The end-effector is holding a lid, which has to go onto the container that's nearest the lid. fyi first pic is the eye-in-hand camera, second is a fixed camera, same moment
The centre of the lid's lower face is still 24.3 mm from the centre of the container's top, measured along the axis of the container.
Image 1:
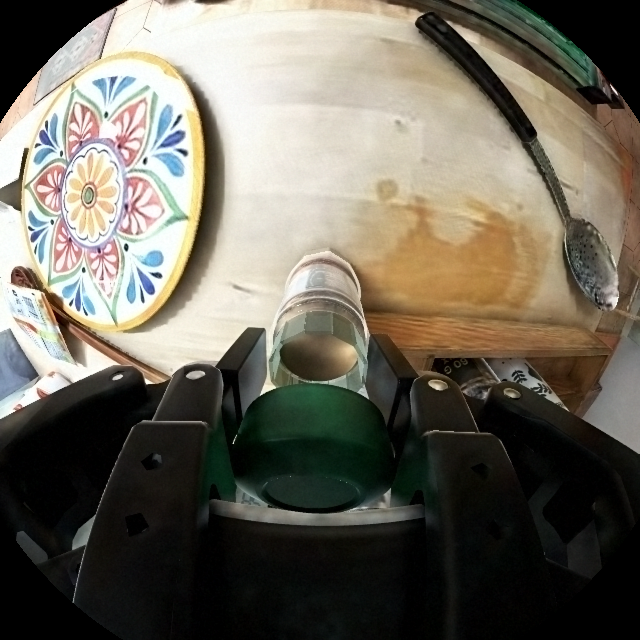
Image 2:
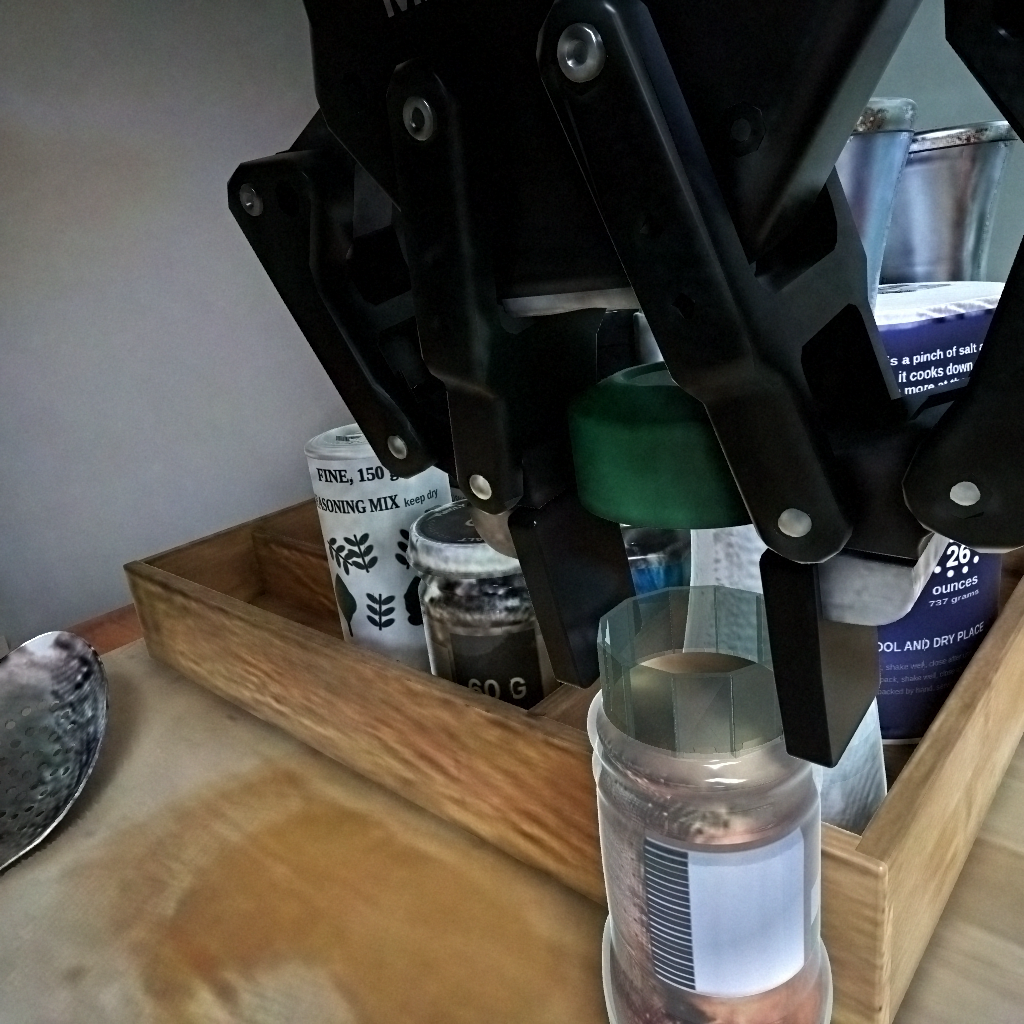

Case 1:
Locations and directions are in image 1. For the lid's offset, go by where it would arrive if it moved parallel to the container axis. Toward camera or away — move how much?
2.6 mm toward the camera.
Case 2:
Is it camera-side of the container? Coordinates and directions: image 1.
No.
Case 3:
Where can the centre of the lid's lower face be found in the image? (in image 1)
[313, 434]
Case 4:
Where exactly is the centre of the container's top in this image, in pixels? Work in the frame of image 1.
[318, 373]
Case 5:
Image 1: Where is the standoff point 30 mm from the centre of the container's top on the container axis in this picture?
[314, 445]
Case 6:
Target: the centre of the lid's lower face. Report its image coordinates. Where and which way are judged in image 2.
[698, 488]
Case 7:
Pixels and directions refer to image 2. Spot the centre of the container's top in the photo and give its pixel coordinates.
[696, 626]
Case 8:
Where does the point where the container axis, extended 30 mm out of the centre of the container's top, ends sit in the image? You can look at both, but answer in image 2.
[687, 459]
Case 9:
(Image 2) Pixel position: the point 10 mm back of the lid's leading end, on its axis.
[696, 428]
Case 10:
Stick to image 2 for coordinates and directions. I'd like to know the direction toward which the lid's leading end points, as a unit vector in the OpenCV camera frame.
[0.12, 0.94, 0.31]
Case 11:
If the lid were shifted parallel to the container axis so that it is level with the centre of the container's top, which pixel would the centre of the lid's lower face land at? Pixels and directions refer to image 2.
[705, 620]
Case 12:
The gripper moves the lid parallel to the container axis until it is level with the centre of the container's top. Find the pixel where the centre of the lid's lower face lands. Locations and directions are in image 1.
[316, 379]
